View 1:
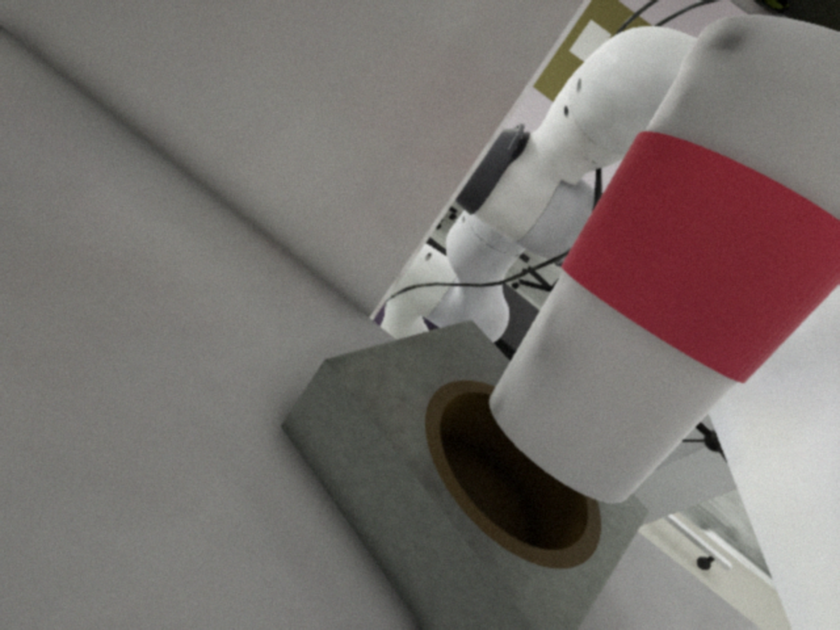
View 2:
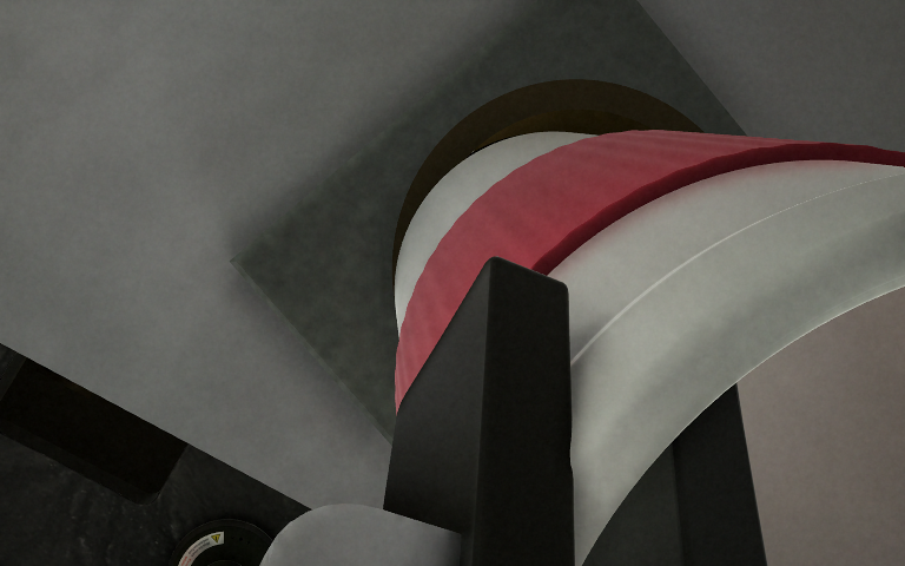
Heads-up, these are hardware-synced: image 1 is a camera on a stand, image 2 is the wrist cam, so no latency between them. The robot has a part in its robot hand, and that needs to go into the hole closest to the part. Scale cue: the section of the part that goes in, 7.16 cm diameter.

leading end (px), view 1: (556, 442)
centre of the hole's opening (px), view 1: (515, 463)
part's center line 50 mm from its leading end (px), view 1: (628, 347)
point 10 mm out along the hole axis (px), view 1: (530, 449)
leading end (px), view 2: (547, 286)
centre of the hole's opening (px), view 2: (582, 270)
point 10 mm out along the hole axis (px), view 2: (595, 268)
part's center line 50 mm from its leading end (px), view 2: (613, 351)
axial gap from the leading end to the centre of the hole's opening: 15 mm
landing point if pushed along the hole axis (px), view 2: (532, 287)
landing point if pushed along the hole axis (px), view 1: (535, 462)

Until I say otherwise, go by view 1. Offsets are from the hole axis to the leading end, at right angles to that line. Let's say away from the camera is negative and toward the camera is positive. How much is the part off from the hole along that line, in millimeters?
-12 mm

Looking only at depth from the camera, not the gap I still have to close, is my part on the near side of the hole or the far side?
It's on the far side.

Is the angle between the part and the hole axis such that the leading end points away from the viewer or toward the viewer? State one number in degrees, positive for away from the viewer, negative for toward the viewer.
-10

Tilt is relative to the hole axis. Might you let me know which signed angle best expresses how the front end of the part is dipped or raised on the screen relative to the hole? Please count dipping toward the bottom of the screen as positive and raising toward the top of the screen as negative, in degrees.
+10°

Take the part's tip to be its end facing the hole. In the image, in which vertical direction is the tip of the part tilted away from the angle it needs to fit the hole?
Down

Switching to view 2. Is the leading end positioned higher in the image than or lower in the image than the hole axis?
lower
